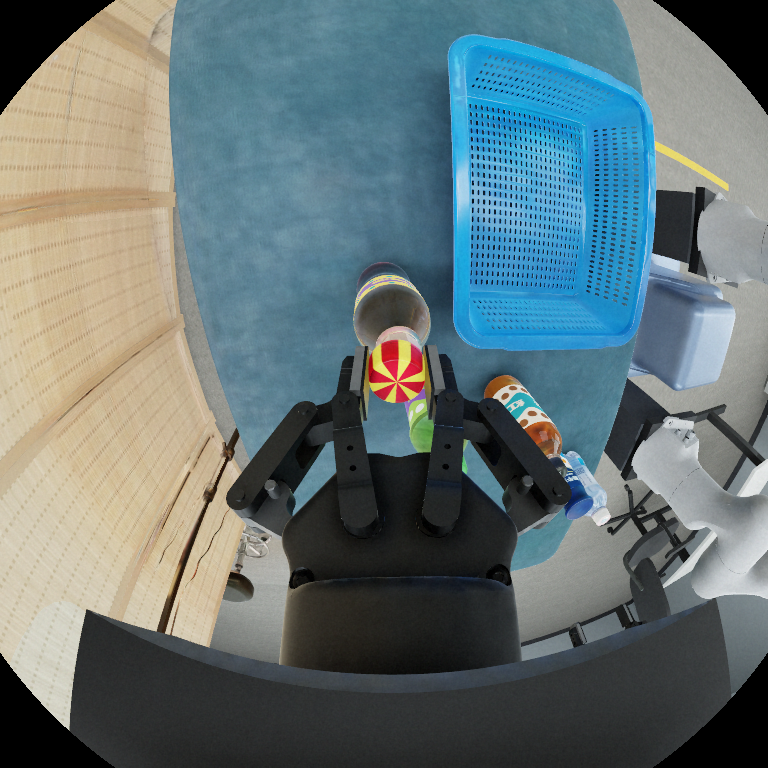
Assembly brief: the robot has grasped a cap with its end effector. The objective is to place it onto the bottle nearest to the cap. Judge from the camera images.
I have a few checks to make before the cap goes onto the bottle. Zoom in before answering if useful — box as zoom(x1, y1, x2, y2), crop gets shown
zoom(330, 290, 440, 400)
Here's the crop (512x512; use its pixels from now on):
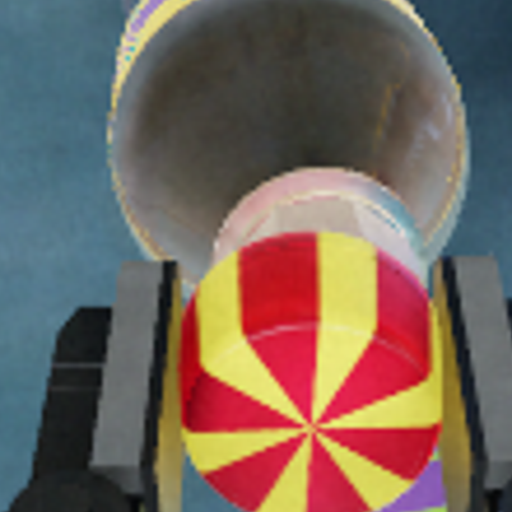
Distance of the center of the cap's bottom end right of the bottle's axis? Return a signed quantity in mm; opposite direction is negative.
-3
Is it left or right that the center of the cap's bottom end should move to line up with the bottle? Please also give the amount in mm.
Right, 3 mm
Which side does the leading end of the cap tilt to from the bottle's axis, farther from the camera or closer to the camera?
Closer
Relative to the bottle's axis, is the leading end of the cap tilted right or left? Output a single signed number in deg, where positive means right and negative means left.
5
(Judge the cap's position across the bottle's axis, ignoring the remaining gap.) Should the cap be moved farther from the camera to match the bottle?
Yes
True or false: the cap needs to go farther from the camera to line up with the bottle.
True
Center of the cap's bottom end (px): (309, 345)
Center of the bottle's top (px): (333, 329)
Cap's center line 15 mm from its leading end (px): (311, 414)
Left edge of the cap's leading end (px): (183, 367)
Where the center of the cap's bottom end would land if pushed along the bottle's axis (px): (303, 314)
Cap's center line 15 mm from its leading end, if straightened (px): (321, 401)
